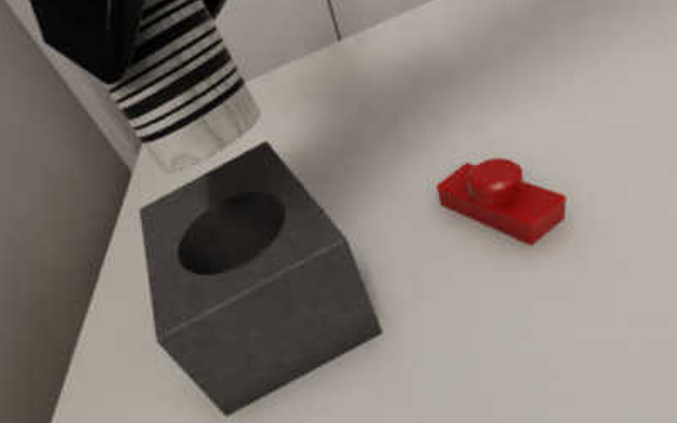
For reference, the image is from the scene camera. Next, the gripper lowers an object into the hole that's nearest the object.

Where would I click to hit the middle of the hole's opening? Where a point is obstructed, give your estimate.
(230, 230)
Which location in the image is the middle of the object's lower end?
(210, 141)
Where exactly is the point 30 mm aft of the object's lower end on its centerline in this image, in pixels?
(153, 43)
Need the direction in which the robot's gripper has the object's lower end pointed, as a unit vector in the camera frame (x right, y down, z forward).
[0.46, 0.77, 0.44]
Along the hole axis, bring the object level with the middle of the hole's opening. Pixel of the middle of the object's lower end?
(248, 210)
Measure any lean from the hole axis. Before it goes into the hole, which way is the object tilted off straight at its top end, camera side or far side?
Far side
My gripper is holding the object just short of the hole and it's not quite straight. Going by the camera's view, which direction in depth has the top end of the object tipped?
Away from the camera
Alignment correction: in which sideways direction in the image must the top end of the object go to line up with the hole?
Right
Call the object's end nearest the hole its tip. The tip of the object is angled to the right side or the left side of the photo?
It is angled to the right side.
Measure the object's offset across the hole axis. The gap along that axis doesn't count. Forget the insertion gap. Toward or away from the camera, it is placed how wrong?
Too far away from the camera
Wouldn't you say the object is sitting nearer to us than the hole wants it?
No
